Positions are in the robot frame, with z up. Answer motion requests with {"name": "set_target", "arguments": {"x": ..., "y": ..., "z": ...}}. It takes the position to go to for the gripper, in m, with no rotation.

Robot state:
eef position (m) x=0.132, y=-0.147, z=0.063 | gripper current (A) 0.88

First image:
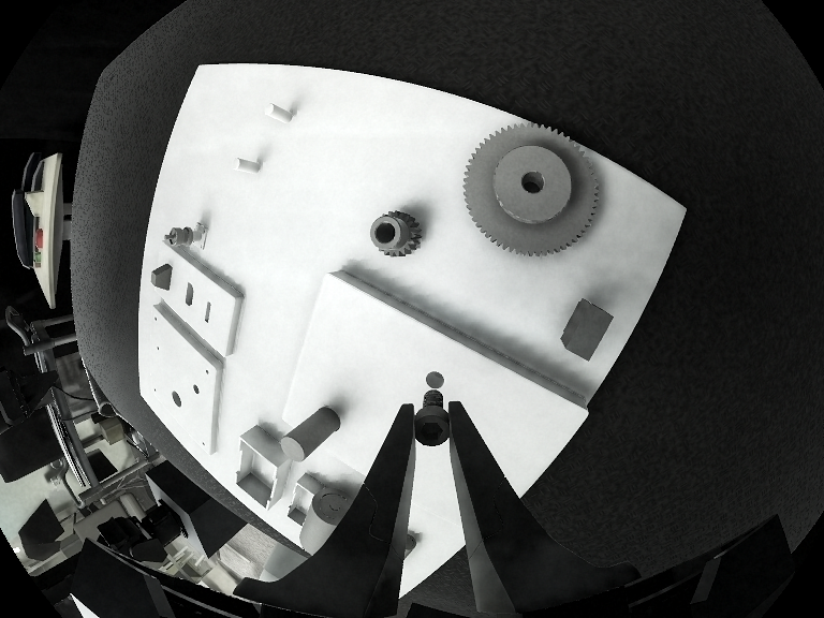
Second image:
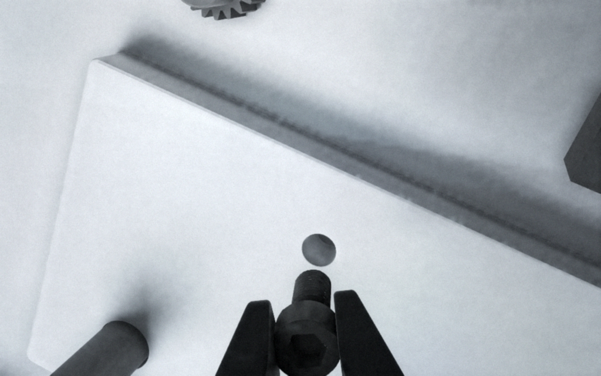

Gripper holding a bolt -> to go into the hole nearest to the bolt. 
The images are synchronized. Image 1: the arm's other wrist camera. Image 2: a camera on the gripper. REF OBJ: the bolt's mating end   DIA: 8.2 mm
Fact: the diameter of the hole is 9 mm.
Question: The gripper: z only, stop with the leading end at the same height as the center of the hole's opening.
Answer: {"name": "set_target", "arguments": {"x": 0.132, "y": -0.147, "z": 0.041}}
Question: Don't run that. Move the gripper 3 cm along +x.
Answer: {"name": "set_target", "arguments": {"x": 0.162, "y": -0.147, "z": 0.063}}
